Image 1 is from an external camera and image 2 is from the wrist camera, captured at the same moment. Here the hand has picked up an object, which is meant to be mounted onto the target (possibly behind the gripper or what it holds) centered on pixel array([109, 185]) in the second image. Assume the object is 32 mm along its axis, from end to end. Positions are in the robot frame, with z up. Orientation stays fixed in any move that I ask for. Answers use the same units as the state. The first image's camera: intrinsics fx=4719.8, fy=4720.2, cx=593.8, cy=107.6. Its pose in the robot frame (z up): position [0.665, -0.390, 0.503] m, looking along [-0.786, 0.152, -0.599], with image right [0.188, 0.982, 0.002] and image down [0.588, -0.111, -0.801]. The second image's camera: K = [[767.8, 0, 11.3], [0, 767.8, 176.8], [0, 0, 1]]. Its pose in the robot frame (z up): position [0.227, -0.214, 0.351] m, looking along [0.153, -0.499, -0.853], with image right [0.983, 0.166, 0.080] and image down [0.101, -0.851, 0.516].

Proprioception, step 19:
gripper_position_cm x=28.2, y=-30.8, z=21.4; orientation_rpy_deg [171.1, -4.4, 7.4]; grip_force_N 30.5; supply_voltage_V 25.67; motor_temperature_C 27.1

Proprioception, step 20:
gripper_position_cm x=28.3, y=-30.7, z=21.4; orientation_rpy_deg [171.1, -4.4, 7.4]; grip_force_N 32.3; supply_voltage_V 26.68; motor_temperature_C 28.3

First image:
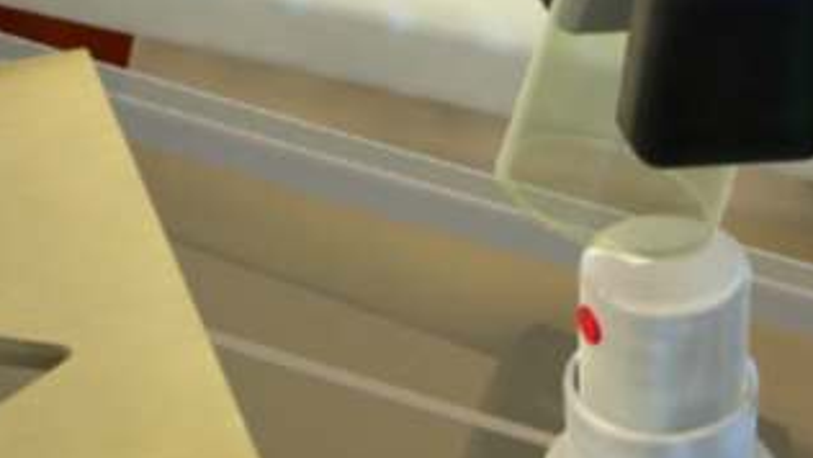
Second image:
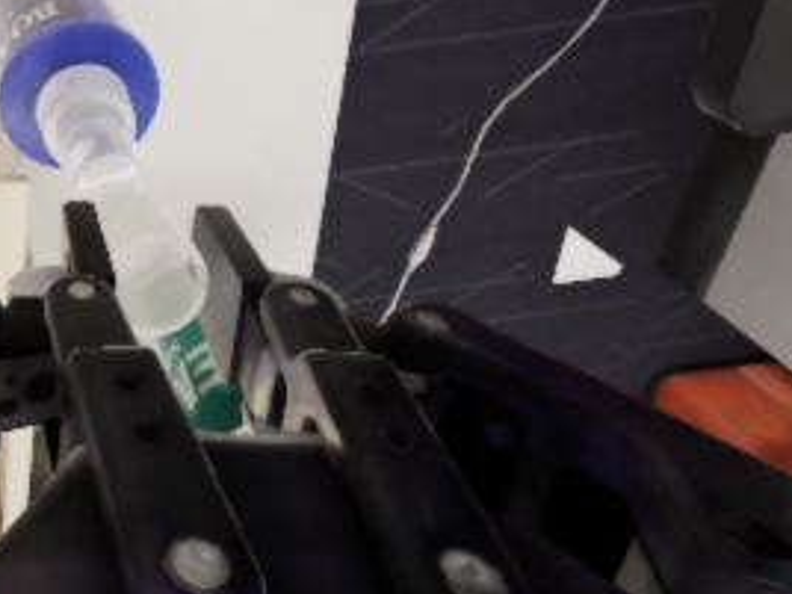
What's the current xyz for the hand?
x=28.3, y=-30.7, z=21.4
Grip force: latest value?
32.3 N
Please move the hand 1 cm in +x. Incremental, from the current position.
x=1.0, y=0.0, z=0.0
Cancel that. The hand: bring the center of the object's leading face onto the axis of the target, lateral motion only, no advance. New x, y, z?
x=27.9, y=-30.0, z=21.4
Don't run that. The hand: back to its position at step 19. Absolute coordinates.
x=28.2, y=-30.8, z=21.4
